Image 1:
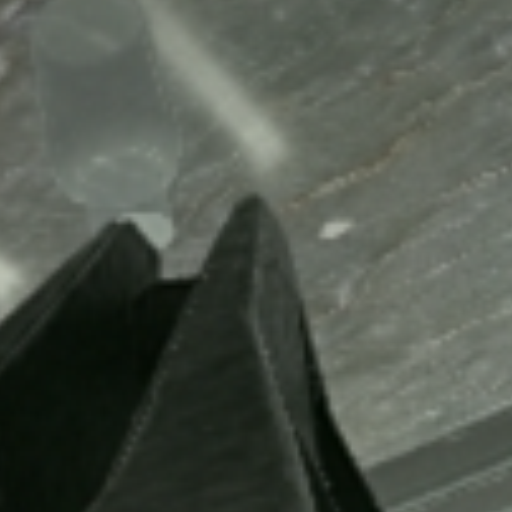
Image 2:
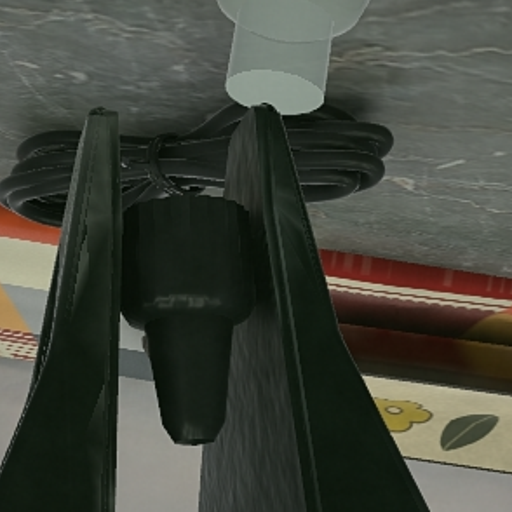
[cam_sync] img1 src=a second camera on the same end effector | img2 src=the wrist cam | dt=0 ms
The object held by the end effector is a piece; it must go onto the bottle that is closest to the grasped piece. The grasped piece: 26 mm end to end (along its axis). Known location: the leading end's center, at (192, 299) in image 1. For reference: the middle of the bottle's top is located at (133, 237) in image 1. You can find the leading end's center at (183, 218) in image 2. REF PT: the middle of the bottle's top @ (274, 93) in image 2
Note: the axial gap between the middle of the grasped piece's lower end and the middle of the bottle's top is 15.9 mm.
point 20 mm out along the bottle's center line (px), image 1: (160, 360)
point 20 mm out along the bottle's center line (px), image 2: (250, 255)
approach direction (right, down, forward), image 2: [0.15, -0.93, 0.33]
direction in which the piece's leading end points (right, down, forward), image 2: [-0.06, -0.93, 0.36]
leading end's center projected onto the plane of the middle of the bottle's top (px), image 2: (205, 94)
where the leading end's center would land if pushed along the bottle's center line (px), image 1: (168, 201)
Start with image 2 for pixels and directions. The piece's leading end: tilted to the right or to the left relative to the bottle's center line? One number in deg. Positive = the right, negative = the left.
-12
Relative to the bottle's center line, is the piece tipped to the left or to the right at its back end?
right
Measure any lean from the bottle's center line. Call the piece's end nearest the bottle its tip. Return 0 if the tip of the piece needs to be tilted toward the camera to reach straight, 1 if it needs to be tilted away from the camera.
0
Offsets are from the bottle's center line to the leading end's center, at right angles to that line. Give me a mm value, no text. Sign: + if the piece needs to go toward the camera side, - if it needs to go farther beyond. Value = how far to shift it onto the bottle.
3.4
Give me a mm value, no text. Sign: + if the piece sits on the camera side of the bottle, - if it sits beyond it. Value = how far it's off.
-3.4
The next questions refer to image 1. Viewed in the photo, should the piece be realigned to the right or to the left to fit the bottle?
Left
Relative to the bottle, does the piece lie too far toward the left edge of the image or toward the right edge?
It lies too far toward the right edge.
